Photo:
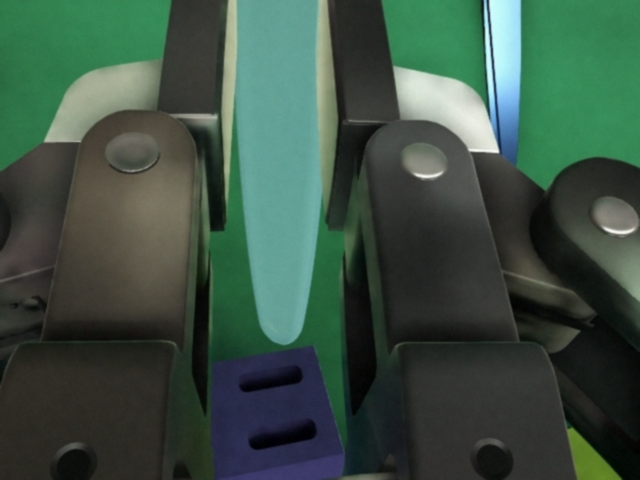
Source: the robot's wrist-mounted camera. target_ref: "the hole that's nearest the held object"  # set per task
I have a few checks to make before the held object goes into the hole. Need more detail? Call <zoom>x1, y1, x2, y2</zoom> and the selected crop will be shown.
<zoom>70, 70, 420, 420</zoom>
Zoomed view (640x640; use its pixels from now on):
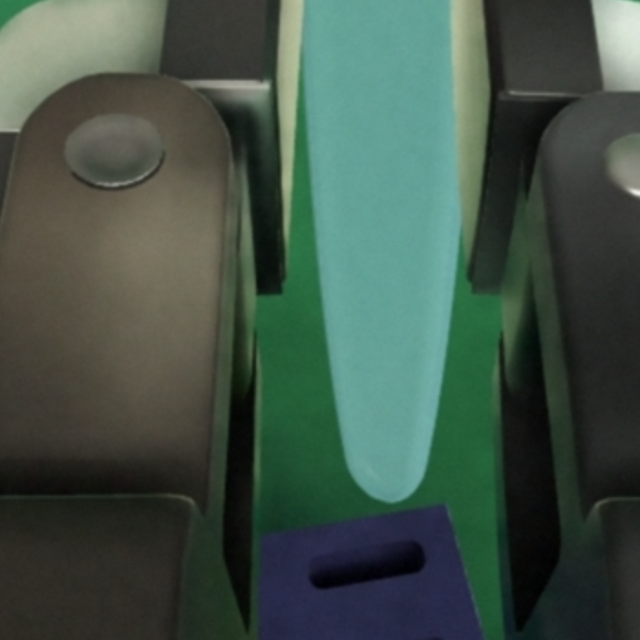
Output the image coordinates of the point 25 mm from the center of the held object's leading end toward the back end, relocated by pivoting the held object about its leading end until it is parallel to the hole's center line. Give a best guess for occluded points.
[384, 348]
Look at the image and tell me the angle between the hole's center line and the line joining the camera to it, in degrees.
34
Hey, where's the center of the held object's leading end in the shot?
[385, 496]
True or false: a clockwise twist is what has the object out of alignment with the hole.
True
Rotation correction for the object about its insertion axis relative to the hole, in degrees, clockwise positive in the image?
-37
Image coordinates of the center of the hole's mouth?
[366, 564]
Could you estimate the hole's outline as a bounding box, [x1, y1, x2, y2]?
[307, 540, 425, 588]
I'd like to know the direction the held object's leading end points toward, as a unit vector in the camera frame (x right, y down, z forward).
[-0.04, 0.84, 0.55]
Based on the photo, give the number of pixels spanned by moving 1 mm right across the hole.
8.0
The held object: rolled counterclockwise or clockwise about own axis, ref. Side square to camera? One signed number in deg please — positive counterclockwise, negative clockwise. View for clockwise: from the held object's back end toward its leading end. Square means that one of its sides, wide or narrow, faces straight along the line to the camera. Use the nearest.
-26
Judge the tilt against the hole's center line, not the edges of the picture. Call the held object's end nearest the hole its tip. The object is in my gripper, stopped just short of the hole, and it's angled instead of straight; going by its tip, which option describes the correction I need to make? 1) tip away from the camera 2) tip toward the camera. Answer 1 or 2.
1
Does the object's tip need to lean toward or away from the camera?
It needs to lean away from the camera.
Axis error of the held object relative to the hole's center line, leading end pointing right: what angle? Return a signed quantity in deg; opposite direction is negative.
-1
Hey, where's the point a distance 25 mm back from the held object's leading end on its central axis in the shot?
[386, 319]
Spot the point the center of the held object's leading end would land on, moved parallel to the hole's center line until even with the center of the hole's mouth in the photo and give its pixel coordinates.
[385, 561]
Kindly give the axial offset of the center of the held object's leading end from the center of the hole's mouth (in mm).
13.5
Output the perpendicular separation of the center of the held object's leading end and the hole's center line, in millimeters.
2.3
